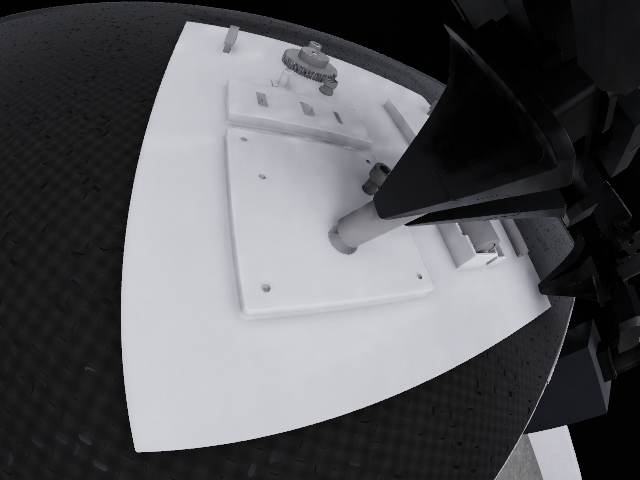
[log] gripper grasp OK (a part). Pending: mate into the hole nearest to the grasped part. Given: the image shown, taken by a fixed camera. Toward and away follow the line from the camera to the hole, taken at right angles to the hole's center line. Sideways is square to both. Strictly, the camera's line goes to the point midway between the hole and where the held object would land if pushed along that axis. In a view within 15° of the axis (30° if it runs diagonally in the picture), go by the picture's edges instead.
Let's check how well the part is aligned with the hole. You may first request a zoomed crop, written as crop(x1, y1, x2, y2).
crop(300, 180, 400, 280)
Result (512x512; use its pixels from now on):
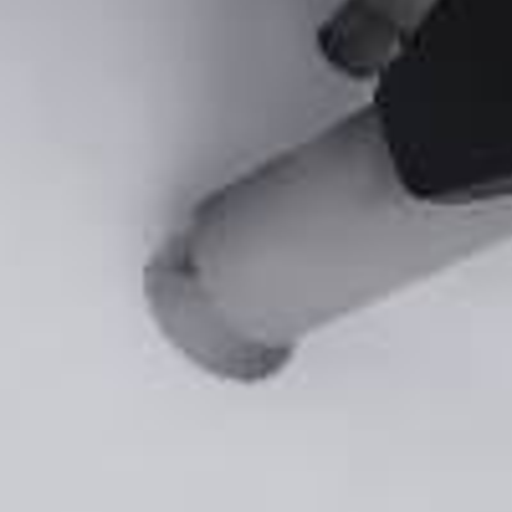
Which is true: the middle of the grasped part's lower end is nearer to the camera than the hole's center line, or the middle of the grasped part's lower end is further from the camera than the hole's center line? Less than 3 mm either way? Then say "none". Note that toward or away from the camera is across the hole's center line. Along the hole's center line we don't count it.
none
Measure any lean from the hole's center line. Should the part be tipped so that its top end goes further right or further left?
left
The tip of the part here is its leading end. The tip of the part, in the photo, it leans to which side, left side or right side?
left
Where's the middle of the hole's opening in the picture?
(223, 304)
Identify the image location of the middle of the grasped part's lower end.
(246, 269)
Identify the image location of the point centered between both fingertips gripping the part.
(455, 178)
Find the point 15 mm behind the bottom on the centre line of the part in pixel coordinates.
(366, 208)
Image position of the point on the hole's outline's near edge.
(179, 350)
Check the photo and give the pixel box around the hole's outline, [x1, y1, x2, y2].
[145, 232, 296, 379]
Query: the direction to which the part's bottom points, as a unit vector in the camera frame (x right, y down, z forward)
[-0.66, 0.36, 0.66]
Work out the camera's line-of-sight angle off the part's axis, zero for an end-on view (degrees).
55°
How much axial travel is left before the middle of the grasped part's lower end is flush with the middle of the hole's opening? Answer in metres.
0.0054 m
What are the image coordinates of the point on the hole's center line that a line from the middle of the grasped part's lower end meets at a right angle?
(250, 274)
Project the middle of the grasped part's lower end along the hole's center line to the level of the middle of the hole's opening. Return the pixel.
(219, 299)
